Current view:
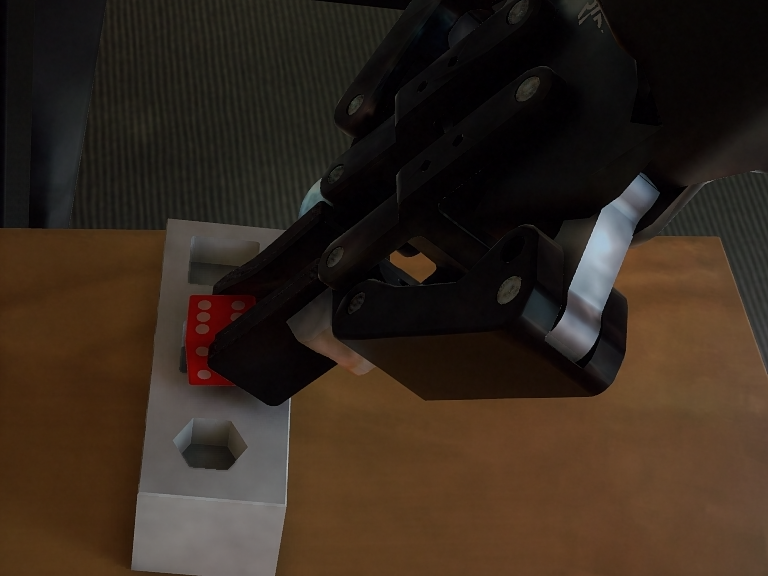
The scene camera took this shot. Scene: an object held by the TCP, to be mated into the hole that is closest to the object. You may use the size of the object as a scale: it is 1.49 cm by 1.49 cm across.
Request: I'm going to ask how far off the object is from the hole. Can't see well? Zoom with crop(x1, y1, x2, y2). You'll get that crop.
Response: crop(110, 280, 300, 470)
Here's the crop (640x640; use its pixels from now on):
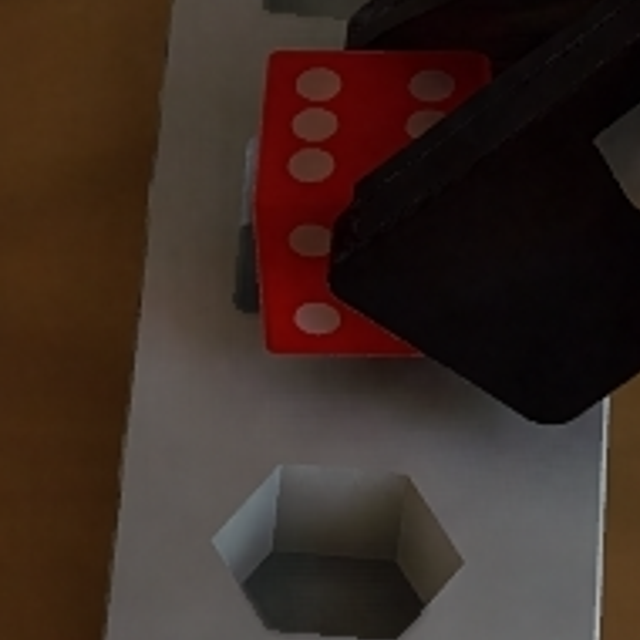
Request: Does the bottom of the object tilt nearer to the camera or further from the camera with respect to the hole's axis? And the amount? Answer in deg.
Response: 0°
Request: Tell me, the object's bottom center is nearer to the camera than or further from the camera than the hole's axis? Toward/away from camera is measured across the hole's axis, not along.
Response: Nearer
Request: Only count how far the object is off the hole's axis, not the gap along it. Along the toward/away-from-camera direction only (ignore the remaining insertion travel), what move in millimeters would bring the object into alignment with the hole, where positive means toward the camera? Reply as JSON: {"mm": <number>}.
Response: {"mm": -8}
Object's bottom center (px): (381, 279)
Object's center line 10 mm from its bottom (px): (375, 176)
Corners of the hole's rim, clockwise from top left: (248, 134), (488, 156), (478, 333), (232, 310)
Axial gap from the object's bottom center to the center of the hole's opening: 4 mm
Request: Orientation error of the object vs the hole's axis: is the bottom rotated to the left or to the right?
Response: Right
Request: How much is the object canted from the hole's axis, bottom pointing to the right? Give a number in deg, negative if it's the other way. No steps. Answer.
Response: 7
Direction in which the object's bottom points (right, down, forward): [-0.01, 0.71, 0.70]
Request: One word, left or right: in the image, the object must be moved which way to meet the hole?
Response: left
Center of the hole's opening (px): (362, 232)
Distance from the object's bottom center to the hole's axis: 8 mm
